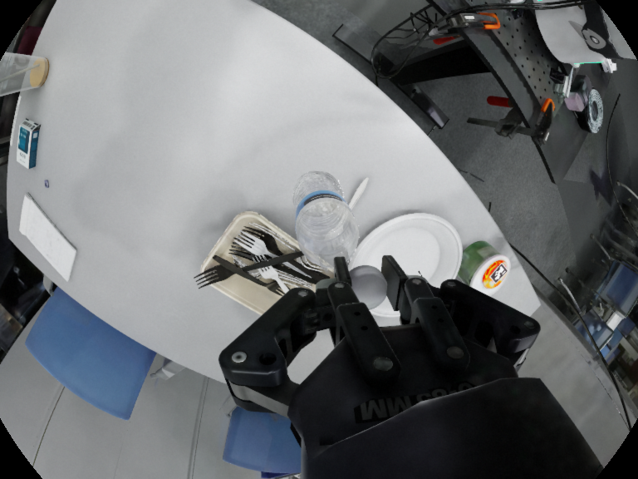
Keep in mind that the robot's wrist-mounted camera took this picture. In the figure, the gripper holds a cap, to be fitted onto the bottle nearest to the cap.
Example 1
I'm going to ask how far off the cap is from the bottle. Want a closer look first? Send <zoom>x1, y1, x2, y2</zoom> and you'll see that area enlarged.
<zoom>280, 220, 390, 330</zoom>
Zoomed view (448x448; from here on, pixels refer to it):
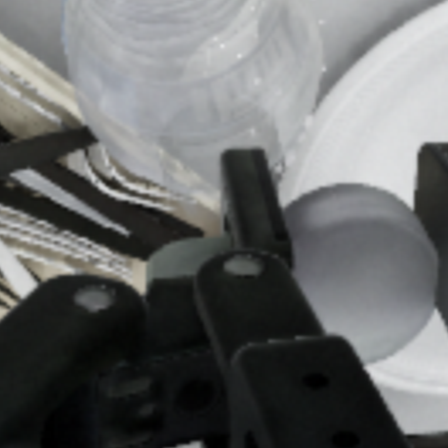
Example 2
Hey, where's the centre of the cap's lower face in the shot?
(339, 258)
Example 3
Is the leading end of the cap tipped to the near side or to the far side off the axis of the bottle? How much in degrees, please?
far side, 7°
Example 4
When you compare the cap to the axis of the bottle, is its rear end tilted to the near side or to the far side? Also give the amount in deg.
near side, 7°
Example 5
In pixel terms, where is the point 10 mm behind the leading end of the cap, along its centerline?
(351, 290)
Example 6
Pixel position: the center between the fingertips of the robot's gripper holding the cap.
(337, 198)
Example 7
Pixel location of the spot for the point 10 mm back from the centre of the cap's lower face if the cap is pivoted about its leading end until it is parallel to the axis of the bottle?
(353, 296)
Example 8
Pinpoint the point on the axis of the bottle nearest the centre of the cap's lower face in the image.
(254, 288)
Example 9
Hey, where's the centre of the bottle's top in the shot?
(224, 172)
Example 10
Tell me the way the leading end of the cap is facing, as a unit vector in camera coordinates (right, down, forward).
[-0.05, -0.36, 0.93]
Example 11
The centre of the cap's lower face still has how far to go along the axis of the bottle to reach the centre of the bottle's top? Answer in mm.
35.8 mm
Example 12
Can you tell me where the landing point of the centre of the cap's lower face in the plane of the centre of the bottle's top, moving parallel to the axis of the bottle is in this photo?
(296, 147)
